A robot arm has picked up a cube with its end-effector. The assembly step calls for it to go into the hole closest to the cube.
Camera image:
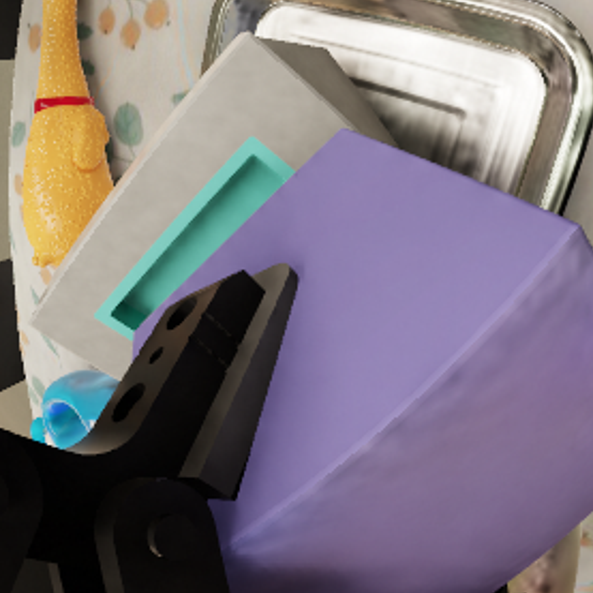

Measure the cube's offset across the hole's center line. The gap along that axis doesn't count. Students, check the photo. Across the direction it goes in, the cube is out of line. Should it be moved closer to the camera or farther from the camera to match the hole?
Farther
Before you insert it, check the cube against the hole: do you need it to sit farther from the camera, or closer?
Farther
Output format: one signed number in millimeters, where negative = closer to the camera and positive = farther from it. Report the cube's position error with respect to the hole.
-9
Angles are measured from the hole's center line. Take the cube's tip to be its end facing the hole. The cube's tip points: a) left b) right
a
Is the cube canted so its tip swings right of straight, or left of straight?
Left
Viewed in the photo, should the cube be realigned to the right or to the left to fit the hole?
Left
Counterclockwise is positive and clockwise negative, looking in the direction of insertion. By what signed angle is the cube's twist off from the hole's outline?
-4°
